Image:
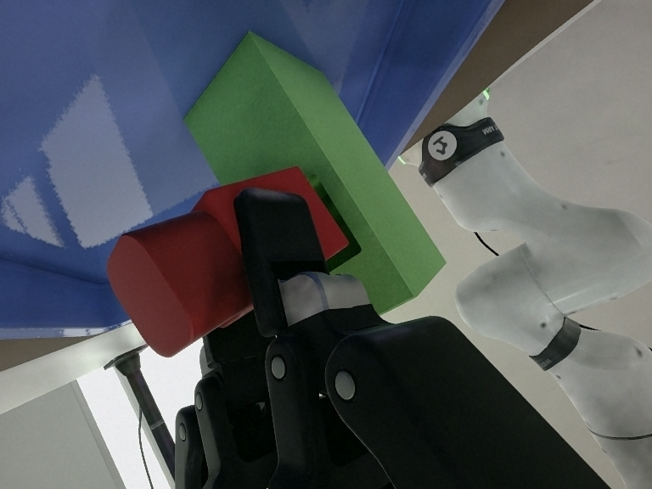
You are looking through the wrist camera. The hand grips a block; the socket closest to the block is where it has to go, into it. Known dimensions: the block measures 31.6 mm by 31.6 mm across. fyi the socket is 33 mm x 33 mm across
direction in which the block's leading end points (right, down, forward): [0.55, -0.34, 0.76]

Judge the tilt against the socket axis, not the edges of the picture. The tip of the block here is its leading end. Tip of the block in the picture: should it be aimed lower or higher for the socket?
lower

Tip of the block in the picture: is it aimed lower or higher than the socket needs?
higher
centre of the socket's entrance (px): (306, 235)
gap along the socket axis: 5.5 mm

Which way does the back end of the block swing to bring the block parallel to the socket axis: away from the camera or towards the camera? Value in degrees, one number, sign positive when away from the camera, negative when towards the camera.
-8

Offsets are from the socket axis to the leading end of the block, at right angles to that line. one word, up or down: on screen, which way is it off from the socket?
up

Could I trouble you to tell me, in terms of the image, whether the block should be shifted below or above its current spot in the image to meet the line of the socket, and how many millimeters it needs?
Below, 3.9 mm

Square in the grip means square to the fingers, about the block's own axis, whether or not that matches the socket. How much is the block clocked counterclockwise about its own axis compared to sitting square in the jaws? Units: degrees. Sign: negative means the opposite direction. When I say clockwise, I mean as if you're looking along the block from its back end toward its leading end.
-1
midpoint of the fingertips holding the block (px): (243, 225)
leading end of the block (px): (296, 226)
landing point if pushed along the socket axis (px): (305, 224)
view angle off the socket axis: 33°
